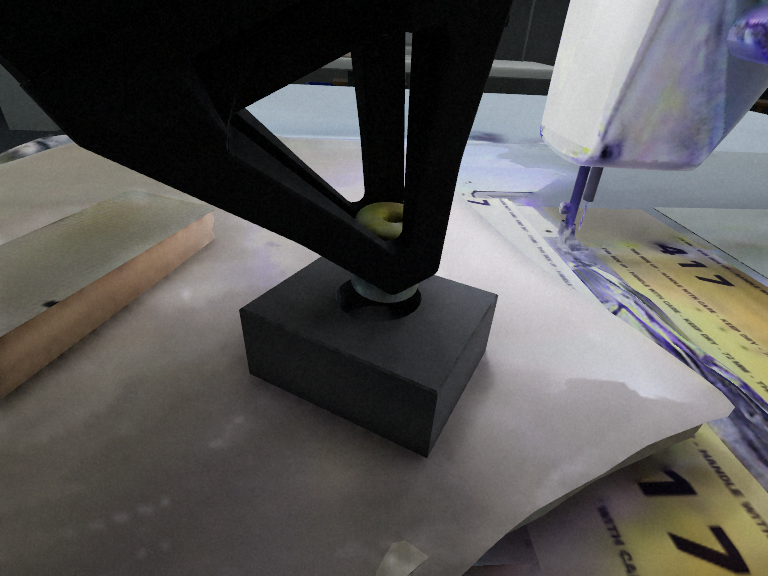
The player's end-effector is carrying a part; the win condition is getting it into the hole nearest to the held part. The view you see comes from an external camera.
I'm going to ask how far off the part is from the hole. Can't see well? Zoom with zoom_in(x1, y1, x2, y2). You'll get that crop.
zoom_in(290, 170, 490, 370)
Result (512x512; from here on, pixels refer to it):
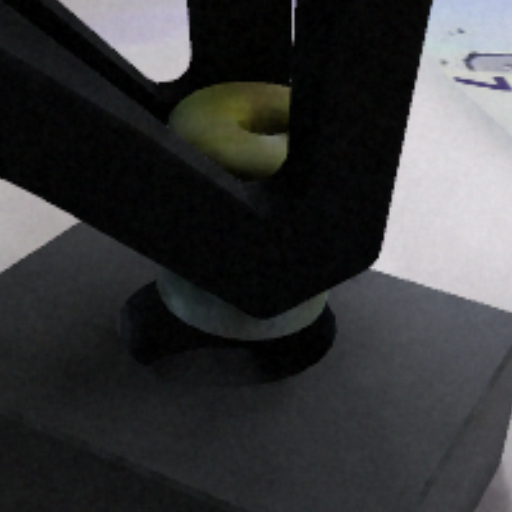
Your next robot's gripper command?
Swing the part's rear end 5° to the left and 5° away from the viewer, pivoting on its lower end. Then slide it straight in.
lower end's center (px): (242, 285)
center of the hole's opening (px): (227, 321)
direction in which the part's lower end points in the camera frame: [-0.13, 0.79, 0.59]
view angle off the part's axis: 54°
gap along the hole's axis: 5.5 mm
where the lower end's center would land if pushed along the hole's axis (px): (240, 325)
